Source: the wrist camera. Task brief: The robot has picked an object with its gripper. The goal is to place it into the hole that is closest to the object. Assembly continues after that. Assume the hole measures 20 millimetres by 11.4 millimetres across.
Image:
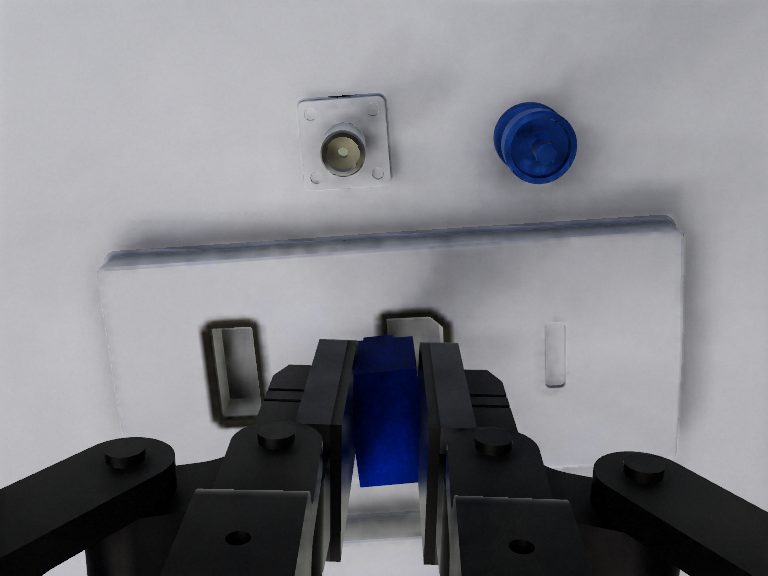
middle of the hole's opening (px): (417, 363)
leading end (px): (387, 375)
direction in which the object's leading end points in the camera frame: [0.00, -0.27, 0.96]
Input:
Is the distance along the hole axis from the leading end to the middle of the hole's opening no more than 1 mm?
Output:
no
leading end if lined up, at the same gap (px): (418, 375)
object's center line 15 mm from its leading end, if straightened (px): (388, 406)
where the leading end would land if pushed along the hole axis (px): (387, 362)
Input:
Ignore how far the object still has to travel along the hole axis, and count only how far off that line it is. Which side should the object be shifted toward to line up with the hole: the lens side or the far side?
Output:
the far side
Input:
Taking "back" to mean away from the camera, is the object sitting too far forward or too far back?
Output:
too far forward
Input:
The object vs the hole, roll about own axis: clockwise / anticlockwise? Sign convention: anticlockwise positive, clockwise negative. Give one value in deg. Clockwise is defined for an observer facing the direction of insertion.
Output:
3
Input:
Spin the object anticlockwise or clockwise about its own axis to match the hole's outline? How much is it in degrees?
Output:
clockwise, 3°
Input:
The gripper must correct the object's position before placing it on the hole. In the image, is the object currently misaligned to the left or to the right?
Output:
To the left
